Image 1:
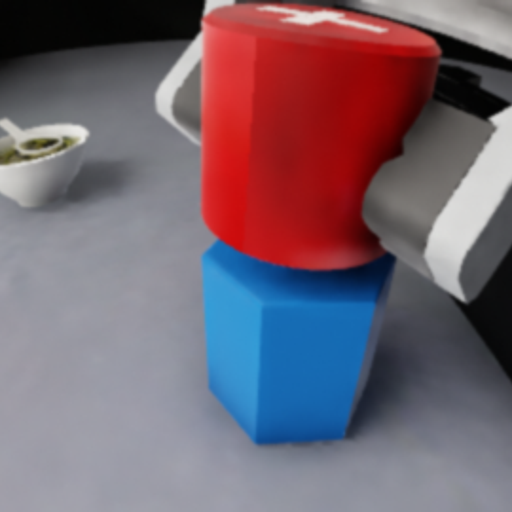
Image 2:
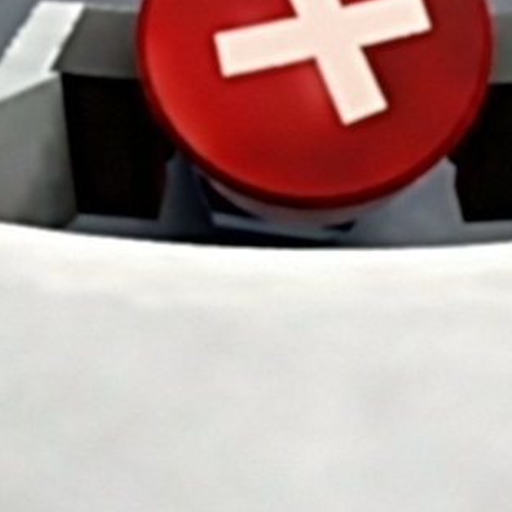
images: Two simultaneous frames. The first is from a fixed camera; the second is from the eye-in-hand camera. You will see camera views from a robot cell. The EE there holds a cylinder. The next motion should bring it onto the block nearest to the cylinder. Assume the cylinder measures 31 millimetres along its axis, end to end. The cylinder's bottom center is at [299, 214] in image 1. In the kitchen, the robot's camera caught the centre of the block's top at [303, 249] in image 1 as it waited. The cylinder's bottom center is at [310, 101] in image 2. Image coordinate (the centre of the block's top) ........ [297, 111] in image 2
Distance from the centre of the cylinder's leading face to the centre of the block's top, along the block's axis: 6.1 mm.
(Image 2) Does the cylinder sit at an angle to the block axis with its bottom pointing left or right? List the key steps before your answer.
Bottom at [310, 101]
30 mm back along its center line: [315, 33]
If it were straight, that would be at [342, 34]
The difference has a component of 27.6 px left
At about 11.66 px/mm, that's 27.6 / 11.66 = 2.4 mm
Its upper end leans asin(2.4 / 30) = 5° that way, so its bottom points right
Answer: Right

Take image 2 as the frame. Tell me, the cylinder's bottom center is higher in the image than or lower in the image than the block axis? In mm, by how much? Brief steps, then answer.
Bottom at [310, 101], block at [297, 111]
Gap along the axis ≈ 6.1 mm
Pushed straight on, it lands at [306, 110]
Its miss has a component of 1.7 px up in the image
Scale that way ≈ 7.62 px/mm
Offset = 1.7 / 7.62 = 0.2 mm
Answer: Higher, 0.2 mm
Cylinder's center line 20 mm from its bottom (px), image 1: [315, 93]
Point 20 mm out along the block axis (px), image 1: [311, 132]
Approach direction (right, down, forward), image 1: [0.02, 0.71, 0.70]
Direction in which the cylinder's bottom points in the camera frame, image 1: [-0.03, 0.67, 0.74]
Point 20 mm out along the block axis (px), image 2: [312, 77]
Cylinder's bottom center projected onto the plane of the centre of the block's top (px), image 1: [297, 247]
